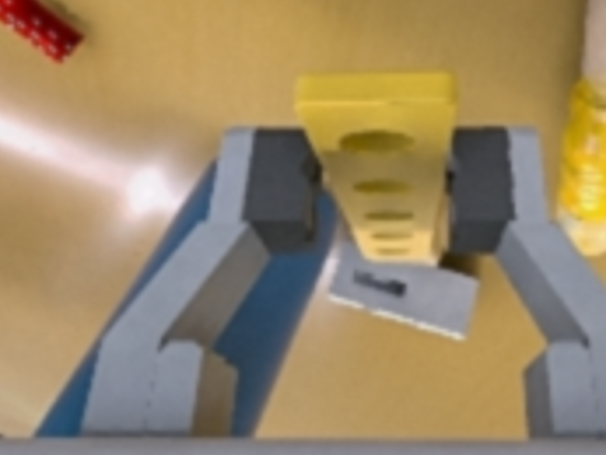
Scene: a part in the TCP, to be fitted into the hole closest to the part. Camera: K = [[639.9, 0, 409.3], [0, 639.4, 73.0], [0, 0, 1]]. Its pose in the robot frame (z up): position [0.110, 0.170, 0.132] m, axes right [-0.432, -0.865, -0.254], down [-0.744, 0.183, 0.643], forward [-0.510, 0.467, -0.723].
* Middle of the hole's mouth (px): [379, 283]
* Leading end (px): [396, 251]
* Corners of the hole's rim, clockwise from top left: [355, 268], [407, 284], [403, 297], [351, 282]
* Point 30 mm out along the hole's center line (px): [375, 273]
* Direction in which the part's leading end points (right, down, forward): [-0.01, 0.40, 0.92]
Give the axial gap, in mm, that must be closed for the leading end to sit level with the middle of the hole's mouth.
Hard to tell when looking along the axis: probably 52 to 83 mm. A side view would settle it.
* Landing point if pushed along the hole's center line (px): [400, 274]
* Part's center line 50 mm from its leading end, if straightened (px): [390, 222]
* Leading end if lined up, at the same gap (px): [370, 262]
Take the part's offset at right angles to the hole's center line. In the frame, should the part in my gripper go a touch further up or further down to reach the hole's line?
down
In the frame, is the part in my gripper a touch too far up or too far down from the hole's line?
up
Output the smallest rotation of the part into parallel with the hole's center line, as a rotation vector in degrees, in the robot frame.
[0, 1, 1]
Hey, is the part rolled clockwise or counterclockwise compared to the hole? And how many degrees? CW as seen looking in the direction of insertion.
Counterclockwise, 16°
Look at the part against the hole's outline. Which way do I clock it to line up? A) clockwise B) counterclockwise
A
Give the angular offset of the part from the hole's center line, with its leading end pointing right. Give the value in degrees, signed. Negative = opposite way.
-1
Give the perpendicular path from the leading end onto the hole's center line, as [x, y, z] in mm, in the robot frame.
[2.2, 7.8, 5.5]
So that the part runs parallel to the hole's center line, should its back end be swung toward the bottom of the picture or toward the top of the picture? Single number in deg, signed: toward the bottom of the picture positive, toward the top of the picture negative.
-1
